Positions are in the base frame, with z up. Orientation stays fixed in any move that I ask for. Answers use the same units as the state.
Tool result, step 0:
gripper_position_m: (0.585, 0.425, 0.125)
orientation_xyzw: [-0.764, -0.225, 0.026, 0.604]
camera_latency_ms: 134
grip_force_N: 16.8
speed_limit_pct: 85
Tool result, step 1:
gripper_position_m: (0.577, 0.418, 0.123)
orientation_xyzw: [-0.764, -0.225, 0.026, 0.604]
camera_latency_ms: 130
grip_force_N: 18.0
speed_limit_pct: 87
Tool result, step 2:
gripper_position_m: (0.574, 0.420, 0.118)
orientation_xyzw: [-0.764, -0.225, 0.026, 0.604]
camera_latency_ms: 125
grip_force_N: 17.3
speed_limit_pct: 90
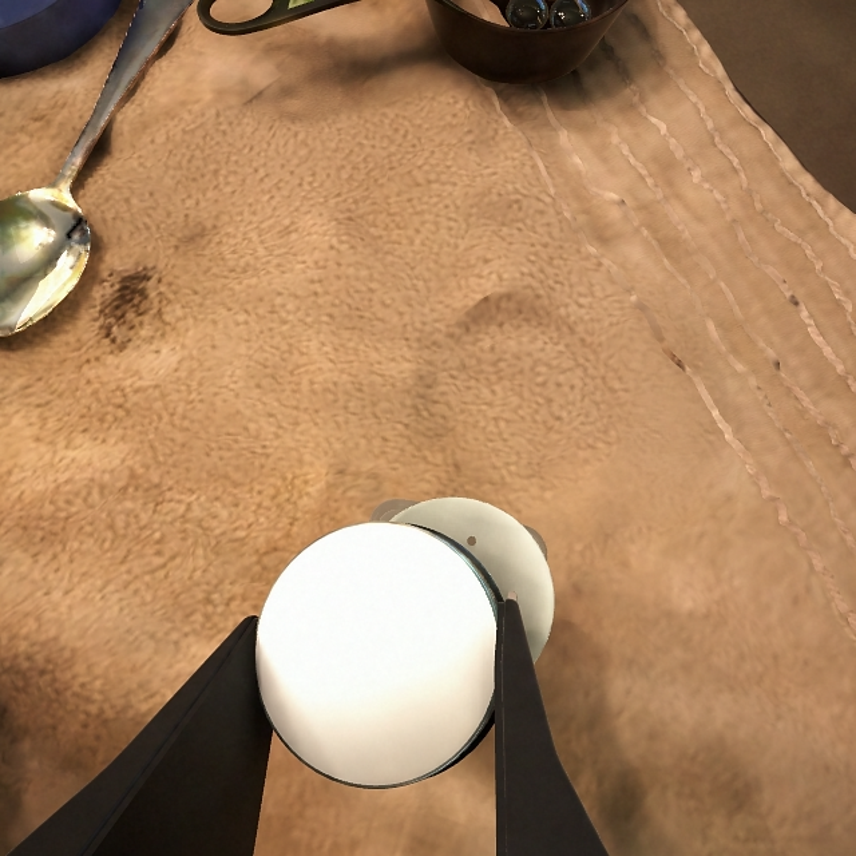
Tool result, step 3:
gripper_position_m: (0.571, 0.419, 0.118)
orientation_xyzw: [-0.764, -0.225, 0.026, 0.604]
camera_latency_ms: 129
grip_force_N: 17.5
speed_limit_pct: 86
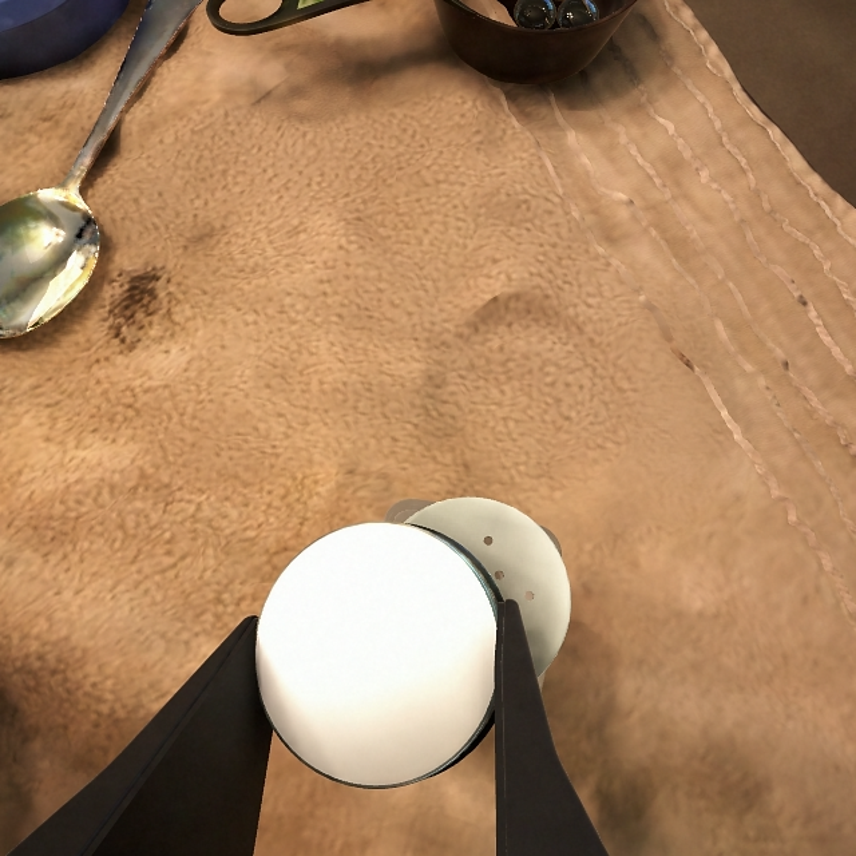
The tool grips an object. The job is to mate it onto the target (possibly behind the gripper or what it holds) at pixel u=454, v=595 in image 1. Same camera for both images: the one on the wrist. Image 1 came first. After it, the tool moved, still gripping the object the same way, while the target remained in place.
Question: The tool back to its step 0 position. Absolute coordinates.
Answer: (0.585, 0.425, 0.125)
